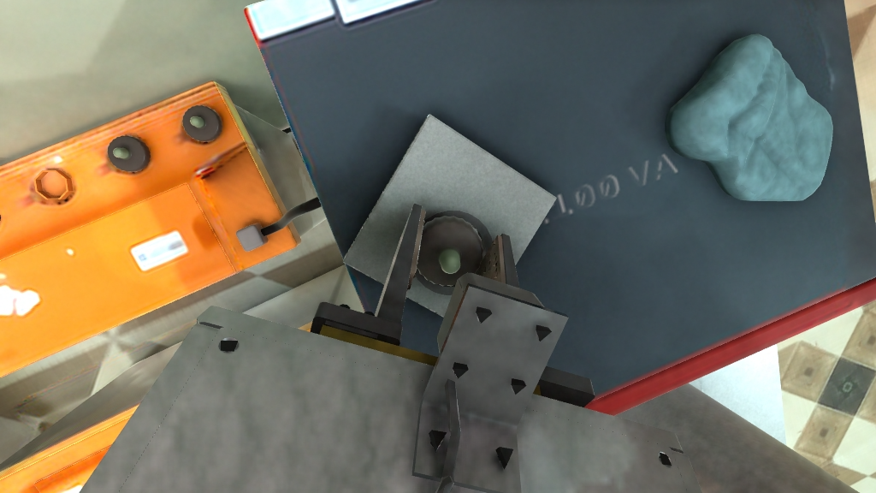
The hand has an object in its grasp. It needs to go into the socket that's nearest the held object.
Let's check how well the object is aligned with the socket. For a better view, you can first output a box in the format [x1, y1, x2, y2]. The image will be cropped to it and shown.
[370, 200, 520, 350]
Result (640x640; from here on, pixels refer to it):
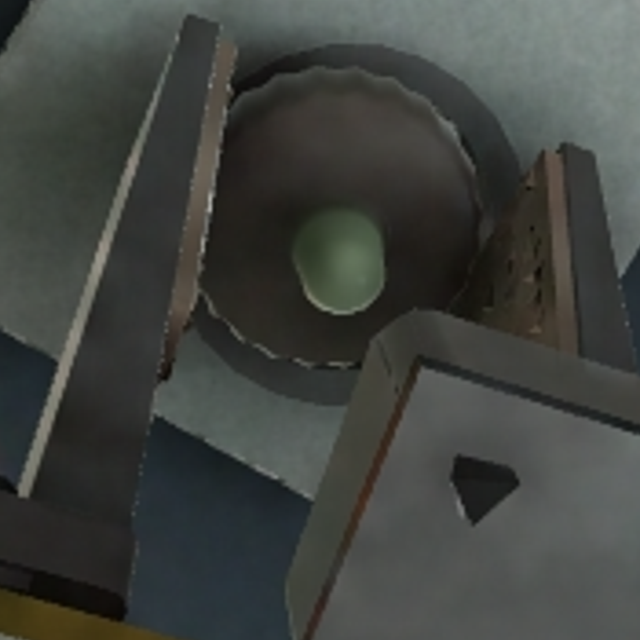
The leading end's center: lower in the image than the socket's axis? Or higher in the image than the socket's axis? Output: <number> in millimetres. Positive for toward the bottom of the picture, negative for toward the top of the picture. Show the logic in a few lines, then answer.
Leading end at (328, 206), socket at (349, 227)
Gap along the axis ≈ 4.7 mm
Pushed straight in, it lands at (322, 200)
Its miss has a component of 28.0 px toward the top of the picture
Scale that way ≈ 7.97 px/mm
Offset = 28.0 / 7.97 = 3.5 mm
So: -3.5
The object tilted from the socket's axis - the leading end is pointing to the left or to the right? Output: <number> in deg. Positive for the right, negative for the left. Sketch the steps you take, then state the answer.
Leading end at (328, 206)
20 mm back along its center line: (341, 268)
If it were straight, that would be at (358, 234)
The difference has a component of 15.9 px to the left
At about 8.95 px/mm, that's 15.9 / 8.95 = 1.8 mm
Its tail end leans asin(1.8 / 20) = 5° that way, so its leading end points to the right
So: +5
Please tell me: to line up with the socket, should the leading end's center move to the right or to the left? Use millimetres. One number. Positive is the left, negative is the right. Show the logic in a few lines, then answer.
Leading end at (328, 206), socket at (349, 227)
Gap along the axis ≈ 4.7 mm
Pushed straight in, it lands at (322, 200)
Its miss has a component of 27.7 px to the left
Scale that way ≈ 7.96 px/mm
Offset = 27.7 / 7.96 = 3.5 mm
So: -3.5
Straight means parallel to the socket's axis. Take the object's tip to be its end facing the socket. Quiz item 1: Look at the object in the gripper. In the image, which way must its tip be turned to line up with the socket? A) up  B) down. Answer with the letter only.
B
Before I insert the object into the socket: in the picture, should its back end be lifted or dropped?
Lifted
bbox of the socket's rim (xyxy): [203, 81, 492, 370]
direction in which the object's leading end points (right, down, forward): [-0.05, -0.34, 0.94]
